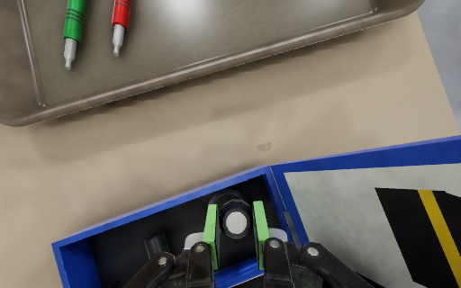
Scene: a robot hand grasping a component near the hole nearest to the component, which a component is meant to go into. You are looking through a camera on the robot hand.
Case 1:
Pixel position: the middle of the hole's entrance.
(228, 211)
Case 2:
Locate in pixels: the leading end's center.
(236, 216)
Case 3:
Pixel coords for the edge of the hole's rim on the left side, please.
(210, 209)
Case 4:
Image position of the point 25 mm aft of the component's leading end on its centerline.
(236, 222)
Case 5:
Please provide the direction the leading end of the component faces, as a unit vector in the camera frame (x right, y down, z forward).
[0.03, 0.17, 0.98]
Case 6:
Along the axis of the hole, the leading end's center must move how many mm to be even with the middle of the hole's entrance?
Hard to tell from this far: about 0 to 18 mm. A closer look would settle it.
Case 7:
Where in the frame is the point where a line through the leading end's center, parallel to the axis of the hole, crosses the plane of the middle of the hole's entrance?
(236, 214)
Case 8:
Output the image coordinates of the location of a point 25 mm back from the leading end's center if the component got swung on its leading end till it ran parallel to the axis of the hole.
(236, 226)
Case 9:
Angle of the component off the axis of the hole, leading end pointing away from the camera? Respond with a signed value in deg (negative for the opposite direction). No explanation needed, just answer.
6
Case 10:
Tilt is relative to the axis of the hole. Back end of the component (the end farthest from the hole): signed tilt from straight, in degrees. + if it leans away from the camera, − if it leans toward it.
-6°
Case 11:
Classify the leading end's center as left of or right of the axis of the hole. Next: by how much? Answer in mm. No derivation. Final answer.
Right, 6.8 mm
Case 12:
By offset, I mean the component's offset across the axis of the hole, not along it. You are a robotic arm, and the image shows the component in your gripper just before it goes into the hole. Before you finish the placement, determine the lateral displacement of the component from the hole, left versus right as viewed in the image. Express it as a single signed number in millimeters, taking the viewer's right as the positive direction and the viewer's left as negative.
+6.8 mm
